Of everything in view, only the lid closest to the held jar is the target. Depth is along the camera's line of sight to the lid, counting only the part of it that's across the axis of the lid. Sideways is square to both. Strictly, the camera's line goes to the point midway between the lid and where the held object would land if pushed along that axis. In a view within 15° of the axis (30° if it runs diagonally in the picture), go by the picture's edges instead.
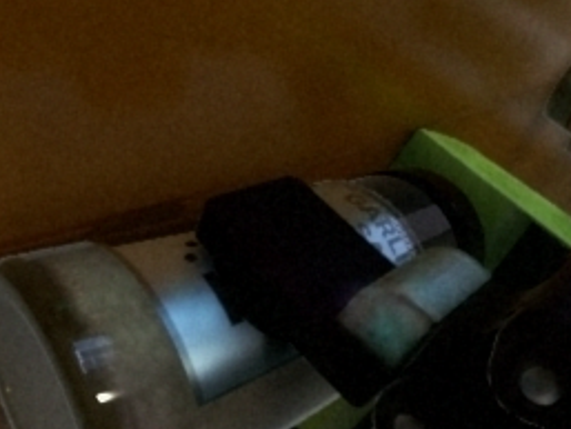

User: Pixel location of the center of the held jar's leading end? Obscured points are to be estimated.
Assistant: (387, 255)
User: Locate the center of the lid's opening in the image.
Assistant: (391, 253)
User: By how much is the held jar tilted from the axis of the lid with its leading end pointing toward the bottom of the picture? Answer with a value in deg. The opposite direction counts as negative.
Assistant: -1
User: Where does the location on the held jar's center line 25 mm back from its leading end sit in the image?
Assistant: (318, 288)
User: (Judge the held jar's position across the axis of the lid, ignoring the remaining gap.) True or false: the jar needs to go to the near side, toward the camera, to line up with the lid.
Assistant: False
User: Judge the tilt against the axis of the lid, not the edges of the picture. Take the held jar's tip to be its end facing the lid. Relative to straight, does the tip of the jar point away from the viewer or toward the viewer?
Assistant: toward
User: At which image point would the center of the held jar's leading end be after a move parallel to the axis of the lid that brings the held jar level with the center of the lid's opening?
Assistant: (418, 240)
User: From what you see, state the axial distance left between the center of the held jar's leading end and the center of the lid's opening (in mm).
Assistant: 17
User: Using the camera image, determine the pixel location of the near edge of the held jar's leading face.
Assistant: (450, 225)
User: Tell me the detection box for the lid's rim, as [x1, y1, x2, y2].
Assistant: [326, 175, 465, 327]
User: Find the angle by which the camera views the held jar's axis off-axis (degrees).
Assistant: 39
